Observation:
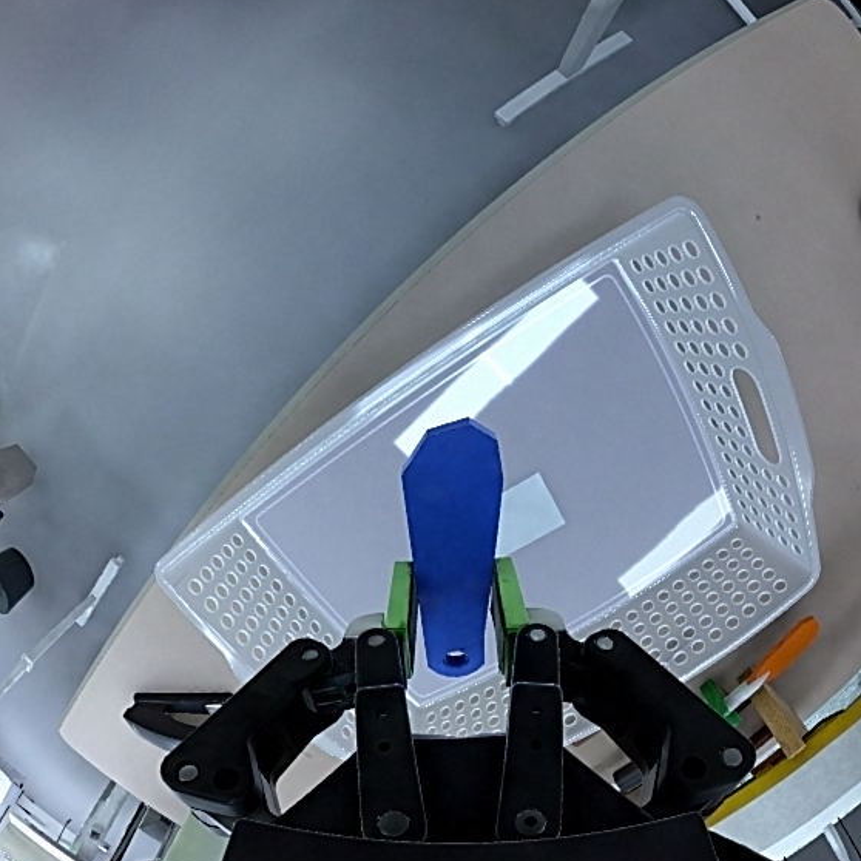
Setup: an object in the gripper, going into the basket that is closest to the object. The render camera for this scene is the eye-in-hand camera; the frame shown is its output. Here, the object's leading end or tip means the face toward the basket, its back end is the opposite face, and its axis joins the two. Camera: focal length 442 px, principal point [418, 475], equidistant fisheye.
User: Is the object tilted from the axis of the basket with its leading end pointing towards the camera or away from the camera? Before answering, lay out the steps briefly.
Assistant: Leading end at [459, 565]
10 mm back along its center line: [460, 582]
If it were straight, that would be at [459, 580]
The difference has a component of 2.9 px away from the camera
At about 2.41 px/mm, that's 2.9 / 2.41 = 1.2 mm
Its back end leans asin(1.2 / 10) = 7° that way, so its leading end points towards the camera
Answer: Towards
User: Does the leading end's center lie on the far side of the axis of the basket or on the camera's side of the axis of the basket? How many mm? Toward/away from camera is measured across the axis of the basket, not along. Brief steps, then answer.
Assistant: Leading end at [459, 565], basket at [531, 600]
Gap along the axis ≈ 11.7 mm
Pushed straight in, it lands at [458, 550]
Its miss has a component of 63.8 px towards the camera
Scale that way ≈ 2.07 px/mm
Offset = 63.8 / 2.07 = 30.8 mm
Answer: Camera's side, 30.8 mm
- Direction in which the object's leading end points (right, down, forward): [0.03, -0.43, 0.90]
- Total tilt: 7°
